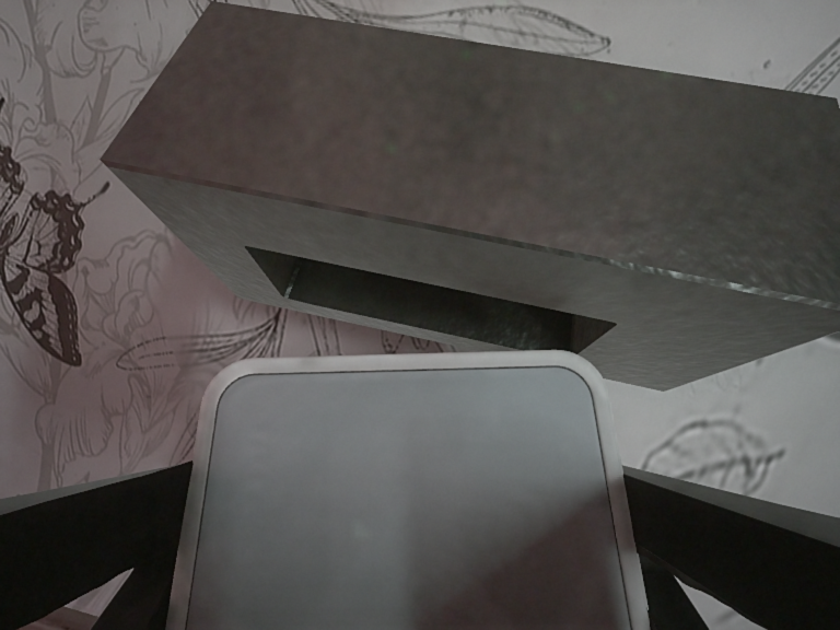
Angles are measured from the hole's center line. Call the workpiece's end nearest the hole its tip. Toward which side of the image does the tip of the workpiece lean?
Left
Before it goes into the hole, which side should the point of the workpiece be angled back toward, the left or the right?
It should be angled back toward the right.
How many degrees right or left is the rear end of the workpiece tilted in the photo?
14.5° right.
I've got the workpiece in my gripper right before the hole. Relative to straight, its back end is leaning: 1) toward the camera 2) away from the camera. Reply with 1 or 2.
2
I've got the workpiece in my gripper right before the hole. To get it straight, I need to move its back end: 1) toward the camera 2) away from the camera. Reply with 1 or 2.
1
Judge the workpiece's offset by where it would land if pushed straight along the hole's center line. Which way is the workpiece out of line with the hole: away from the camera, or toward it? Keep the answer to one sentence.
It is out of line away from the camera.
